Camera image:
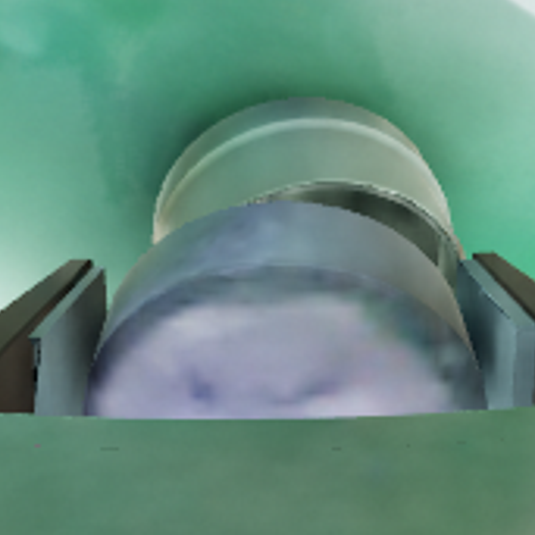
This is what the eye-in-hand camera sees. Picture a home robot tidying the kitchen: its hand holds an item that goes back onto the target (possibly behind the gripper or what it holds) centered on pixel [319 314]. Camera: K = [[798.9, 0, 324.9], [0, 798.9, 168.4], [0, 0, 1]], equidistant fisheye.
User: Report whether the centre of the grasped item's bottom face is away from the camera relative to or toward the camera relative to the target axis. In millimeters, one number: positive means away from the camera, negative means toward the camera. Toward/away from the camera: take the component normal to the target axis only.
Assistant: -1.7

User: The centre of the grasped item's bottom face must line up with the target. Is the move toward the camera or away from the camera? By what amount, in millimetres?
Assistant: Away, 1.7 mm

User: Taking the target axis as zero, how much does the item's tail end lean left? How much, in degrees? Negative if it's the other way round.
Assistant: 6

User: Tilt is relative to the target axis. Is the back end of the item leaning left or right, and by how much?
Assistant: Left, 6°

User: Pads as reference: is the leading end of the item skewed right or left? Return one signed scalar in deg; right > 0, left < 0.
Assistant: 0

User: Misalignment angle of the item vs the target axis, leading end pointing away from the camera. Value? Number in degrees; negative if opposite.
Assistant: 4

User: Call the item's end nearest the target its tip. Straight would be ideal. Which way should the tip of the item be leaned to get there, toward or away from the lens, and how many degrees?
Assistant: Toward the lens, 4°

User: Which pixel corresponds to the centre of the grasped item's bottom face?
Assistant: (284, 362)

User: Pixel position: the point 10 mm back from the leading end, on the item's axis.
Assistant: (284, 401)

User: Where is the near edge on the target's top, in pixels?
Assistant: (292, 179)

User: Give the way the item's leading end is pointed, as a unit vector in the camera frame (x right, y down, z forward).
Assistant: [-0.05, -0.42, 0.91]

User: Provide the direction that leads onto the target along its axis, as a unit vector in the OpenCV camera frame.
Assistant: [-0.17, -0.46, 0.87]

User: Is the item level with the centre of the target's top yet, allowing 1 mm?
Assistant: No

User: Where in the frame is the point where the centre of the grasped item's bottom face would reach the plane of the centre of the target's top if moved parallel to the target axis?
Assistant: (275, 317)
